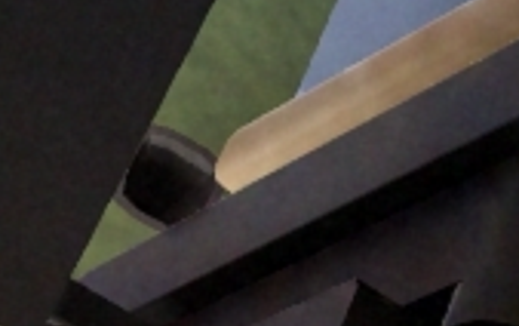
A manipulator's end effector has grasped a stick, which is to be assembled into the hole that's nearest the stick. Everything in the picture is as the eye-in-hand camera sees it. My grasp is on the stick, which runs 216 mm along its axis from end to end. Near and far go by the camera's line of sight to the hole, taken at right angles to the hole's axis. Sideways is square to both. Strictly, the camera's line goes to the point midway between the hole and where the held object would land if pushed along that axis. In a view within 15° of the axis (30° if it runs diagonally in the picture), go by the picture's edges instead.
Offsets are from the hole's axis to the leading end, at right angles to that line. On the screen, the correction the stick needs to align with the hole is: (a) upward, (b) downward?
(a) upward

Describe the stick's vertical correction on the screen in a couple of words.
Move it up

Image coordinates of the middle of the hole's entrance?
(170, 182)

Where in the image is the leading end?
(243, 170)

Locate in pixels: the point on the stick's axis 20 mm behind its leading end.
(349, 113)

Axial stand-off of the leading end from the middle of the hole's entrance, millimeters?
10 mm

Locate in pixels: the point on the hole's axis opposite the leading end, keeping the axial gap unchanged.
(214, 146)

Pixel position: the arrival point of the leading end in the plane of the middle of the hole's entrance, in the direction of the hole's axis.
(198, 205)

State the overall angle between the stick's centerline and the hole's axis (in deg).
6
